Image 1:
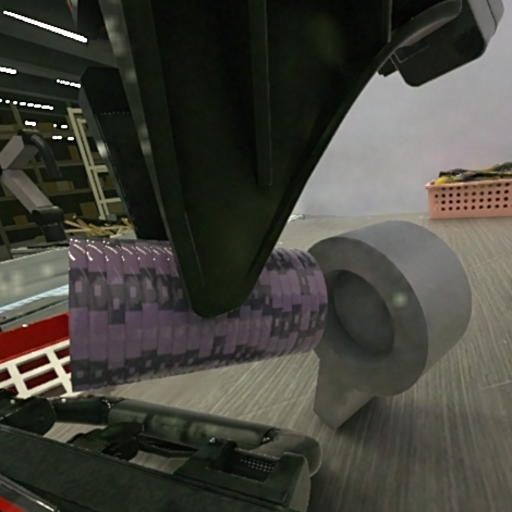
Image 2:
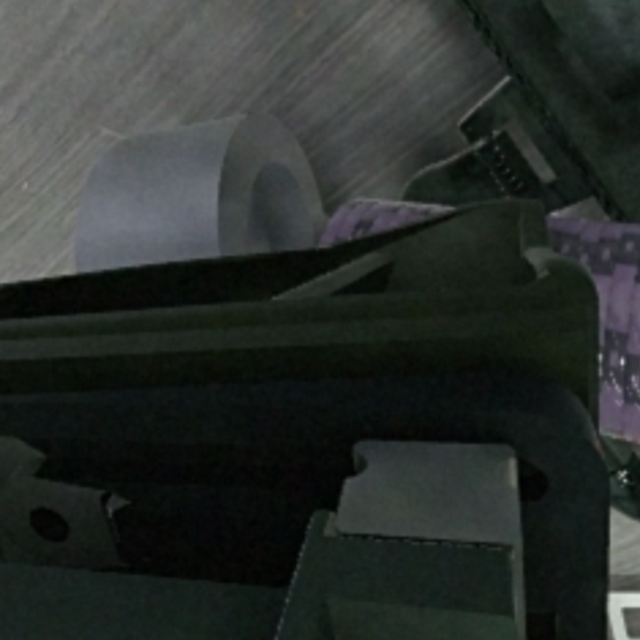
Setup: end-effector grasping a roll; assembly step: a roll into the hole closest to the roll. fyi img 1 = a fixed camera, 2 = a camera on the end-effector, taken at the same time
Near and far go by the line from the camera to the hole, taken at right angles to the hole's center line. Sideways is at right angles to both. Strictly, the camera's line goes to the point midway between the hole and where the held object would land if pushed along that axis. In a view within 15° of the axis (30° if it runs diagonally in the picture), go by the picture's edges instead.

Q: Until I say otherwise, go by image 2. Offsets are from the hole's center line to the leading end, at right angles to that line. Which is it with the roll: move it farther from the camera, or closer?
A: Move it farther from the camera, 11.4 mm.
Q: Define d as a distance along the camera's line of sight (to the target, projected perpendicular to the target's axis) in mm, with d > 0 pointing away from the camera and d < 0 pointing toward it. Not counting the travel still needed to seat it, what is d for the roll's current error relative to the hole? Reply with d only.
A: -11.4
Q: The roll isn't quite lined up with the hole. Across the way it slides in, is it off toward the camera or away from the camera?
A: toward
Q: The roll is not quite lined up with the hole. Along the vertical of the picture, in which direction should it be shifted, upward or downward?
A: Upward
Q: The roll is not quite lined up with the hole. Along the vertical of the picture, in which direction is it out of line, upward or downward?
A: Downward
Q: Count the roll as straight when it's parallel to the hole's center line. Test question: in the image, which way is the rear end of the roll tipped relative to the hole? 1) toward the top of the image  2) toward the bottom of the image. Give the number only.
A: 2
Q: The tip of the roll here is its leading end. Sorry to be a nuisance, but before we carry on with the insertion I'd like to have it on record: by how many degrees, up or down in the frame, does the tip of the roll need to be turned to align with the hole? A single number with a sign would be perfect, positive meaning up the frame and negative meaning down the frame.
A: -13°
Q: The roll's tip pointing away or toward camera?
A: away
